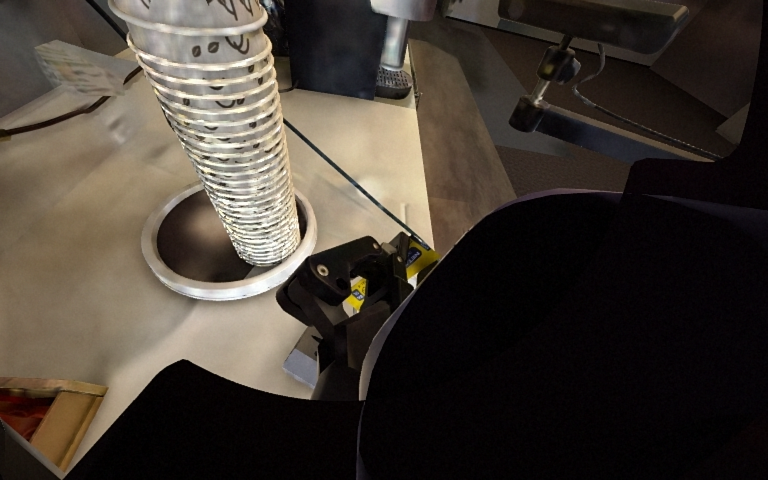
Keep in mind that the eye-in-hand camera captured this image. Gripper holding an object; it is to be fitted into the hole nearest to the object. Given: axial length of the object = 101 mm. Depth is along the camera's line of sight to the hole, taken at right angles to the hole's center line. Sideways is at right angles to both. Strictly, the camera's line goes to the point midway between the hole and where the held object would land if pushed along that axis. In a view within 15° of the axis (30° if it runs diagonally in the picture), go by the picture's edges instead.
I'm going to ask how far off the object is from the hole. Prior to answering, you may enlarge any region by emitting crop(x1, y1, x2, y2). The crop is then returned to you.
crop(250, 190, 460, 400)
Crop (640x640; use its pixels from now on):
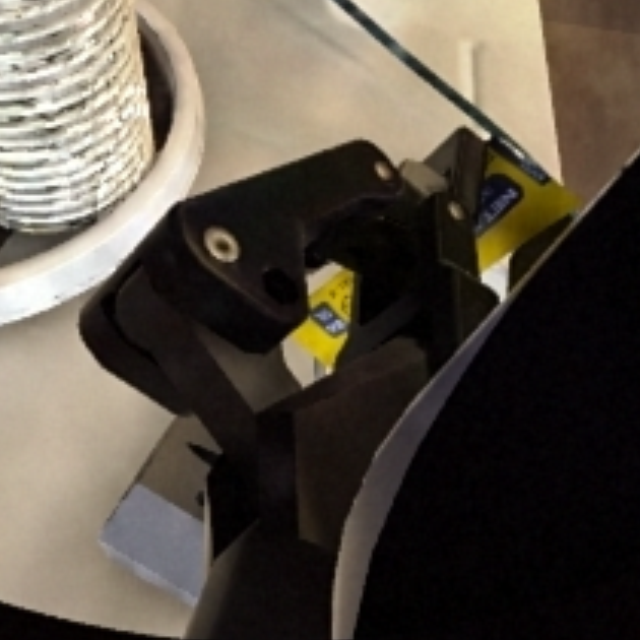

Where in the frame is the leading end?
(310, 351)

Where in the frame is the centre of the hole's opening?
(222, 464)

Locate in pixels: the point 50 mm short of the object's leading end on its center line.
(413, 269)

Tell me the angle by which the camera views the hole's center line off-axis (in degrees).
39°

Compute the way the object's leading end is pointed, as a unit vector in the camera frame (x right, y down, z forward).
[-0.65, 0.59, 0.48]

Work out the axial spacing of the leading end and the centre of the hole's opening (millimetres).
67.8 mm

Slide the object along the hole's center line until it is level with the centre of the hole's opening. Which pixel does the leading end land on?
(217, 466)

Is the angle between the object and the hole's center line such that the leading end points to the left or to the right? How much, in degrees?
Left, 9°

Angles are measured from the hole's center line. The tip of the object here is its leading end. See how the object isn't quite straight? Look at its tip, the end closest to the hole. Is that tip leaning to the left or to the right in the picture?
Left

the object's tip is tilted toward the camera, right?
no

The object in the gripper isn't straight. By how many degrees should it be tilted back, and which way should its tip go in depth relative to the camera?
2°, tip toward the camera

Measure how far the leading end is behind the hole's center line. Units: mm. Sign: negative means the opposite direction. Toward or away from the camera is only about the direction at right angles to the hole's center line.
-1.8
